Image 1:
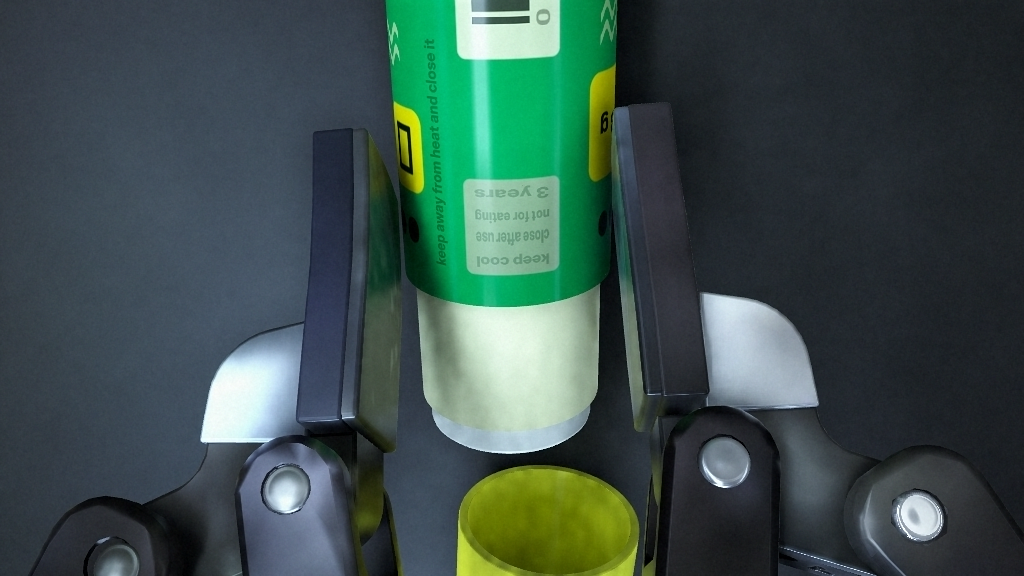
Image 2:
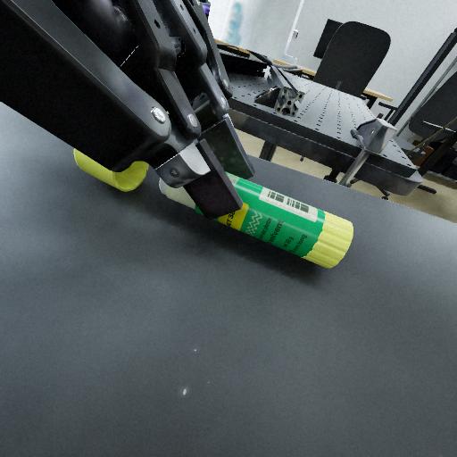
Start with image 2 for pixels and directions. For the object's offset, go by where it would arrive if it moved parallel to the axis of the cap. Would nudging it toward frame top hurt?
Yes
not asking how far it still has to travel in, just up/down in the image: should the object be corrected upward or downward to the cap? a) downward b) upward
a
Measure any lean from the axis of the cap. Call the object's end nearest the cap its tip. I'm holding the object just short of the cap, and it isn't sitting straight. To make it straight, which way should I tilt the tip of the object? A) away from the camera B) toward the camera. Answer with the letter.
A
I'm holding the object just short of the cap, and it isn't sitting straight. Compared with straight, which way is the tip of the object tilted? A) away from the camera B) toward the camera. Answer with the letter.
B
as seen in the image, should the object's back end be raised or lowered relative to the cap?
it should be lowered.
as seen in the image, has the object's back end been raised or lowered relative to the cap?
it's been raised.
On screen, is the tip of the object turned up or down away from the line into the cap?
down
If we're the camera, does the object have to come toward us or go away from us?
toward us
